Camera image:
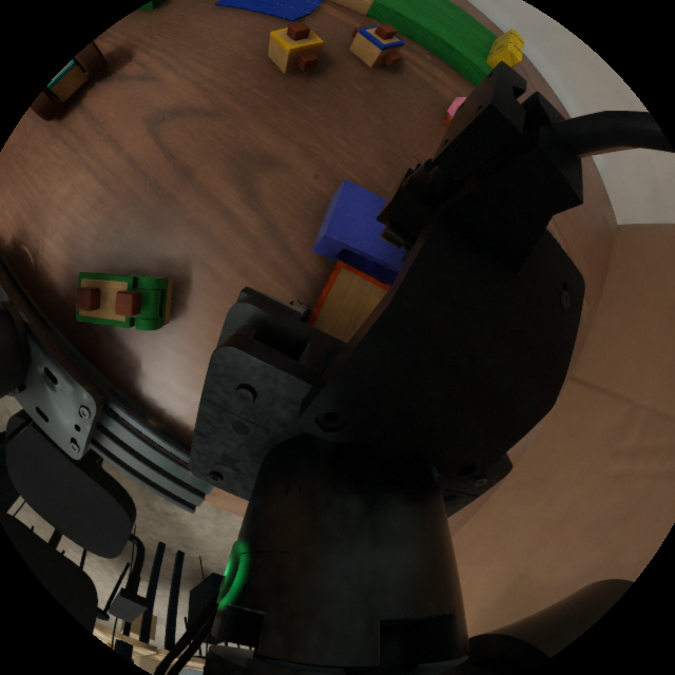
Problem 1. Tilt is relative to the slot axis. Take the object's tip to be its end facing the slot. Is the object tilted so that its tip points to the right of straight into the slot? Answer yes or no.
yes
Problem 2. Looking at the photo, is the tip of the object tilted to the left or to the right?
To the right.
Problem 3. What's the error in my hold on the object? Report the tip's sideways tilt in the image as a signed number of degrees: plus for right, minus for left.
9°
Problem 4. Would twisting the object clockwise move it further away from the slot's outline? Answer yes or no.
No
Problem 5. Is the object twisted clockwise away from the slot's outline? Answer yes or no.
No
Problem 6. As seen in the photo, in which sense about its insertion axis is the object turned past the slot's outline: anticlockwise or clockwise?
anticlockwise
